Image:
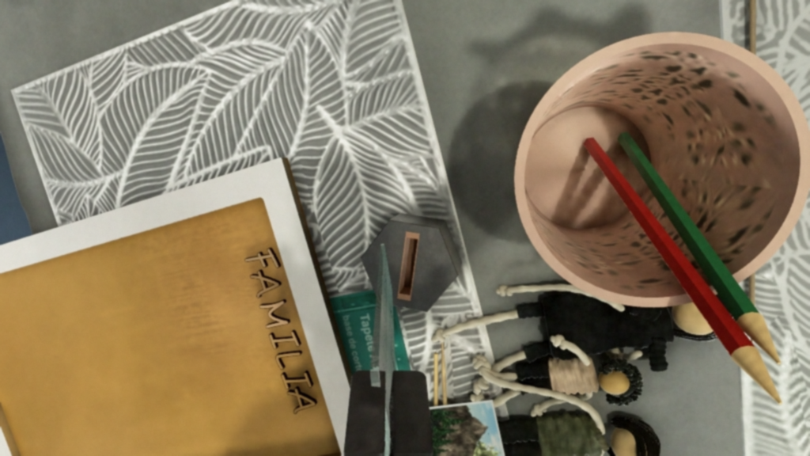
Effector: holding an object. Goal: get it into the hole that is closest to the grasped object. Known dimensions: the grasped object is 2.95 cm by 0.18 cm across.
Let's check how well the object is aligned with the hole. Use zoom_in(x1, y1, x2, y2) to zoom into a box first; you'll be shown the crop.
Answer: zoom_in(270, 210, 440, 380)
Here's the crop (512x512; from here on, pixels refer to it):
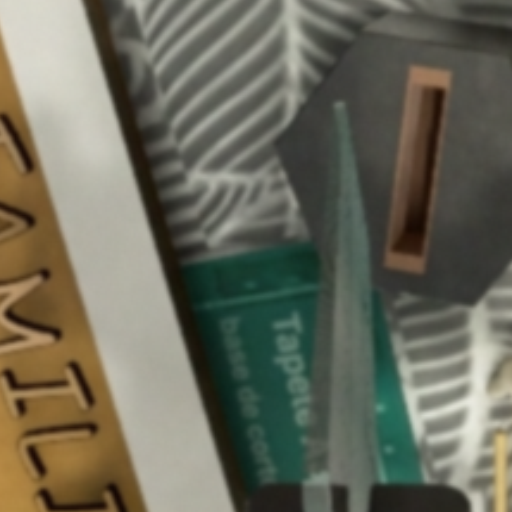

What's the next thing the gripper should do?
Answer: Swing the object's back end 13° left, pivoting on its leading end. Twist it 17° clockwise, as seen from its back end. Shift the object 12.0 mm right. Then push it straight in.

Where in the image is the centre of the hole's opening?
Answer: x=417, y=170

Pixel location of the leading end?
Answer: x=351, y=174

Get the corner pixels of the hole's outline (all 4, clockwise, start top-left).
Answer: x=411, y=82, x=445, y=88, x=422, y=257, x=389, y=251

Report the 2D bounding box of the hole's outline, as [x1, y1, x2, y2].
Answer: [389, 82, 445, 257]

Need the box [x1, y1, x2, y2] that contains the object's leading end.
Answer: [334, 102, 368, 246]

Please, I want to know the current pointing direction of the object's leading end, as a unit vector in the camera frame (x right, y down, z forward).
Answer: [-0.04, -0.13, 0.99]

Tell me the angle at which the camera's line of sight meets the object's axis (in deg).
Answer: 13°

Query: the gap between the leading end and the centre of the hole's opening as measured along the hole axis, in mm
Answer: 4.7 mm

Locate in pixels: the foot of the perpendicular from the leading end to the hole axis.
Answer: x=412, y=176

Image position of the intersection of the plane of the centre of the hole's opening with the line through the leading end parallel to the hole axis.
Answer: x=357, y=169

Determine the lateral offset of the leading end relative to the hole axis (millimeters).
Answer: 12.1 mm

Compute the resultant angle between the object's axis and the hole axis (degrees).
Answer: 13°
